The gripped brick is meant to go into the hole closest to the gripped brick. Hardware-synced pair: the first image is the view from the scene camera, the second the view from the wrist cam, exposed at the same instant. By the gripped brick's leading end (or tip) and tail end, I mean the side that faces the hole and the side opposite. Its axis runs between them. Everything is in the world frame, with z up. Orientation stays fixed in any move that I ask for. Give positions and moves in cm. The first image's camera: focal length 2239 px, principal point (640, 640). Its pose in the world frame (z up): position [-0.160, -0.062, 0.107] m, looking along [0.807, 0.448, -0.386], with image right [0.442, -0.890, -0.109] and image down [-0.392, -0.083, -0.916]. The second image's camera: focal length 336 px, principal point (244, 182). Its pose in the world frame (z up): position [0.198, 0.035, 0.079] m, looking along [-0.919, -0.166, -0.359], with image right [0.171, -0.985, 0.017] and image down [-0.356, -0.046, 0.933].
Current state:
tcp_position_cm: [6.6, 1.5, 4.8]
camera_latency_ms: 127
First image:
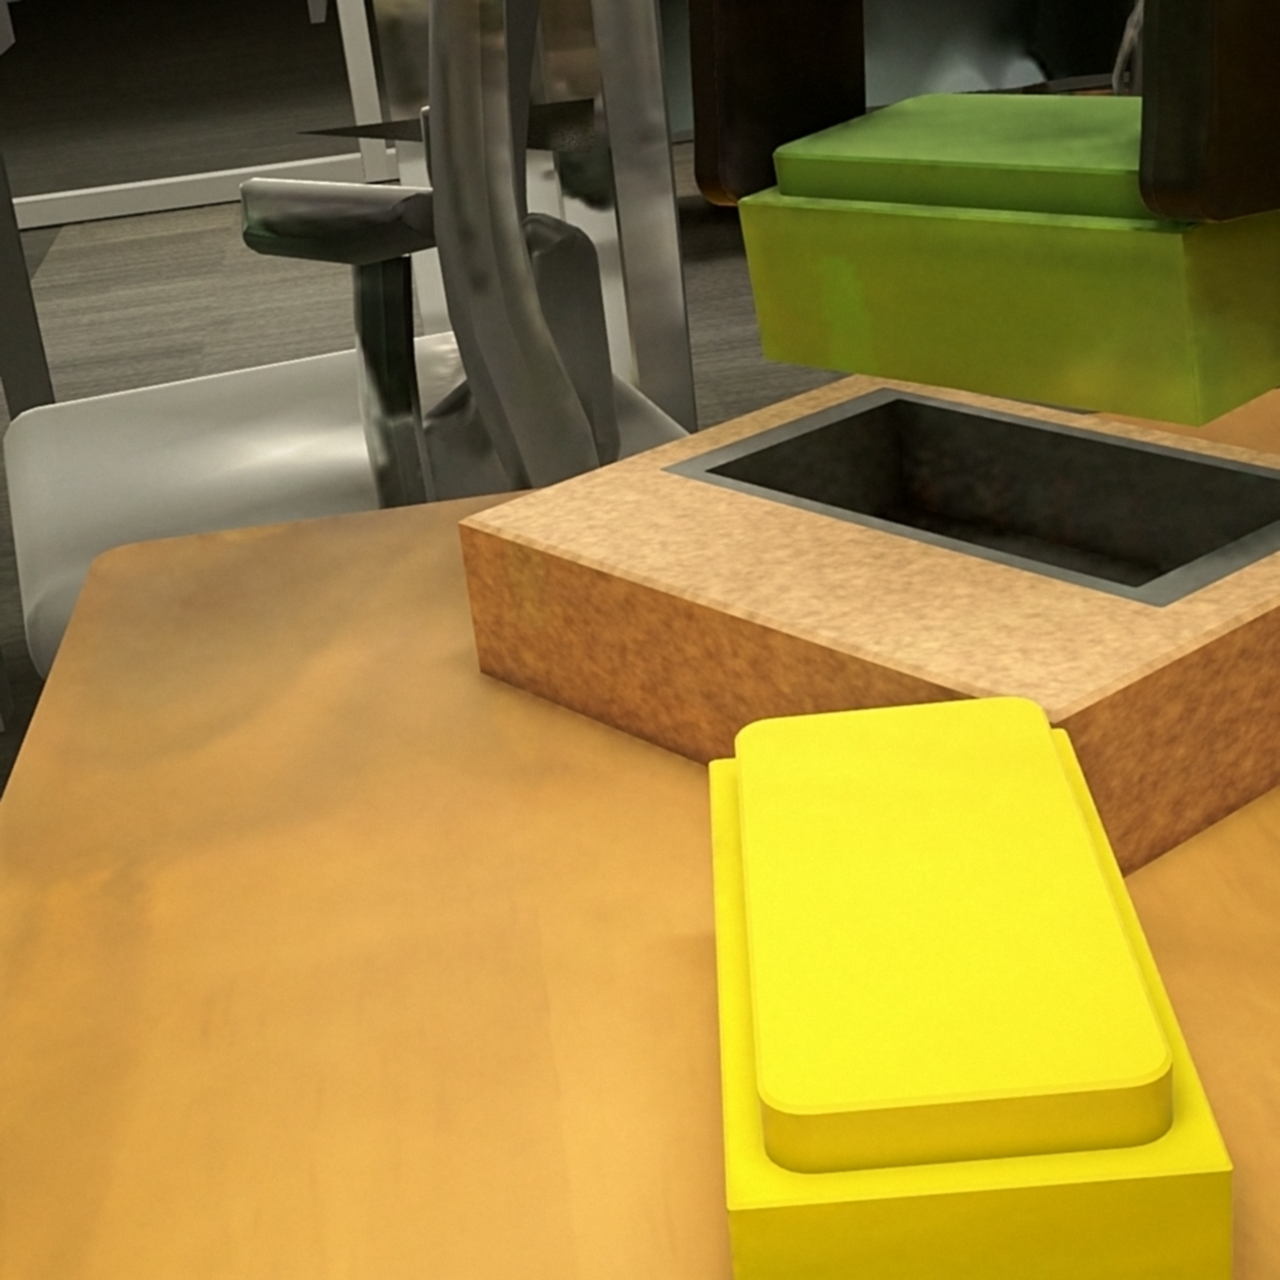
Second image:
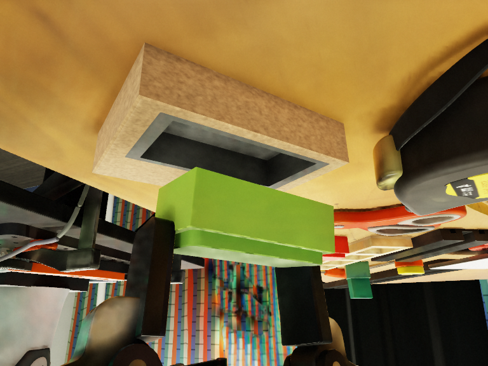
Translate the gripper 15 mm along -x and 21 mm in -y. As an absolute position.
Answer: [5.1, -0.6, 4.8]
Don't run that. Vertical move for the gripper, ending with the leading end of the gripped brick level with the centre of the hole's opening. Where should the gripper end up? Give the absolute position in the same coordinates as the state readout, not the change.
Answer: [6.6, 1.5, 3.2]
